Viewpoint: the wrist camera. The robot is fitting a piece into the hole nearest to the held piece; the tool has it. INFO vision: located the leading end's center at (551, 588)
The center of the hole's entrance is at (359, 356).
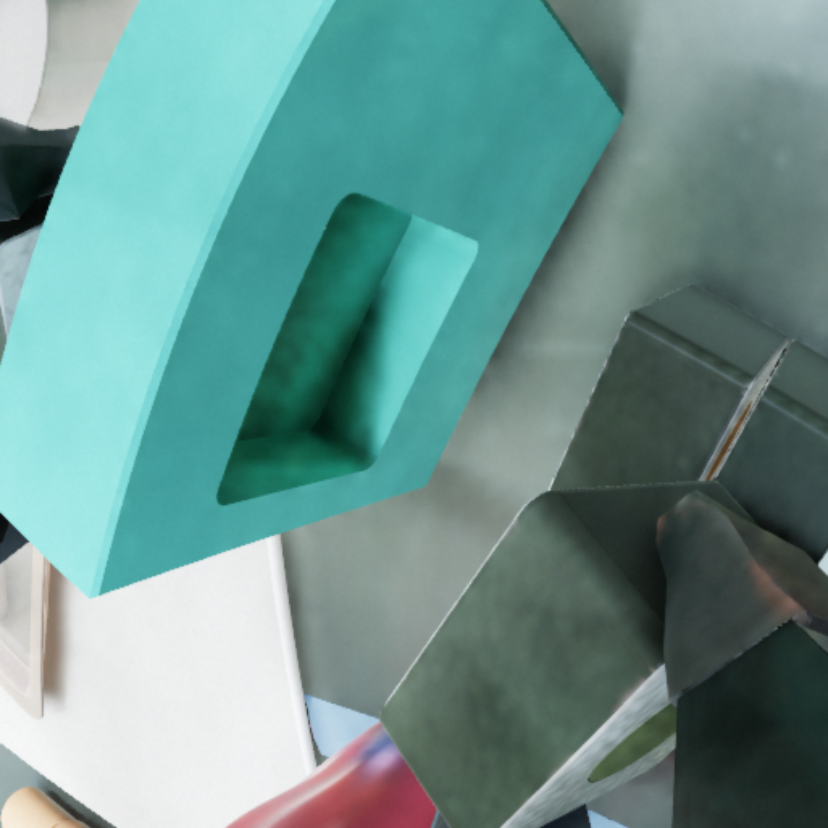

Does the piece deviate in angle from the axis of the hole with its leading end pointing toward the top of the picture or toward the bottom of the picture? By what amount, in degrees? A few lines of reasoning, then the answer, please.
Leading end at (551, 588)
20 mm back along its center line: (653, 721)
If it were straight, that would be at (695, 677)
The difference has a component of 55.0 px toward the bottom of the picture
At about 8.69 px/mm, that's 55.0 / 8.69 = 6.3 mm
Its tail end leans asin(6.3 / 20) = 18° that way, so its leading end points toward the top of the picture
Answer: 18° up
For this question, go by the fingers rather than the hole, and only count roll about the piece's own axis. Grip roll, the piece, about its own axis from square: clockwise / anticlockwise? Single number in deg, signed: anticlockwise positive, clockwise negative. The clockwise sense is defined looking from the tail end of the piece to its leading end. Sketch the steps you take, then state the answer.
Across its leading end, its midline runs from (478, 680) to (641, 475)
Square in the fingers, that would run from (480, 680) to (639, 475)
So it's rolled about 1° clockwise
Answer: -1
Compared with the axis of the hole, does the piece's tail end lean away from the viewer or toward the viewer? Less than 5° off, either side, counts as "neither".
Toward
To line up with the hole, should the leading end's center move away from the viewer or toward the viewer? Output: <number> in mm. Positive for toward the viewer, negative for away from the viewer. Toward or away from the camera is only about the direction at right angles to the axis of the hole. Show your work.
Leading end at (551, 588), hole at (359, 356)
Gap along the axis ≈ 37.8 mm
Pushed straight in, it lands at (307, 431)
Its miss has a component of 4.7 px toward the viewer
Scale that way ≈ 3.44 px/mm
Offset = 4.7 / 3.44 = 1.4 mm
Answer: -1.4
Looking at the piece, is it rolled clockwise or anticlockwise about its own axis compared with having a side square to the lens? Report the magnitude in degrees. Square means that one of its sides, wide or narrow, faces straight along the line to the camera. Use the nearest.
36° anticlockwise
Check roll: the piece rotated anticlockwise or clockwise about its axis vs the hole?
Anticlockwise
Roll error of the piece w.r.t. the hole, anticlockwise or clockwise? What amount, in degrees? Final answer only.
9° anticlockwise
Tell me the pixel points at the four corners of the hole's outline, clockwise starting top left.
(344, 188), (484, 242), (372, 468), (210, 509)
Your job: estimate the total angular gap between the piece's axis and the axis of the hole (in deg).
25
